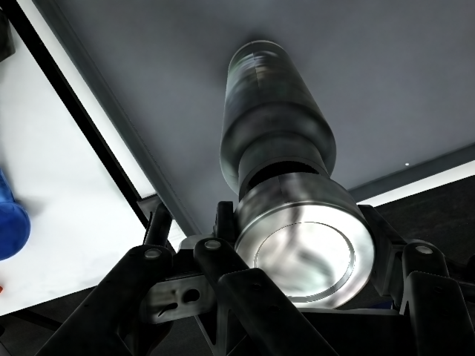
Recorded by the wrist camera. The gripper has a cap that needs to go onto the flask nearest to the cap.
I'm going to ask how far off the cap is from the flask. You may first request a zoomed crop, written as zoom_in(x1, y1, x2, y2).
zoom_in(210, 140, 410, 340)
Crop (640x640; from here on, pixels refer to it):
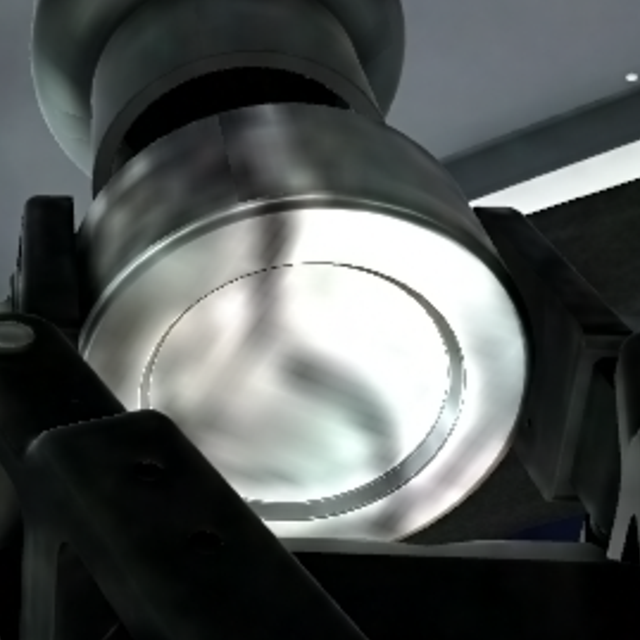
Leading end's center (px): [271, 287]
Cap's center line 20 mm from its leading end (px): [297, 381]
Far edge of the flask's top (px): [269, 305]
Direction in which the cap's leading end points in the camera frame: [-0.02, -0.44, 0.90]
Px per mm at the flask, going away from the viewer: 5.3
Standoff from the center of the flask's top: 29.8 mm
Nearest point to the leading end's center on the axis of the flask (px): [268, 302]
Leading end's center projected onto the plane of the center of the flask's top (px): [246, 172]

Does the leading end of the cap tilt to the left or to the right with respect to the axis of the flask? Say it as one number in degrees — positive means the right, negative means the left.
-2

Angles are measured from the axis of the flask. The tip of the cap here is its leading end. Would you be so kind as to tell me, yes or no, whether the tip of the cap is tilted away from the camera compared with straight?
Yes

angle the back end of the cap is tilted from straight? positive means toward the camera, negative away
+2°

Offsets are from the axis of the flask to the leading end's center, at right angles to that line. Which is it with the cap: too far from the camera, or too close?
Too close to the camera, 2.5 mm.

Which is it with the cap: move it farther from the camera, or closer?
Move it farther from the camera, 2.5 mm.
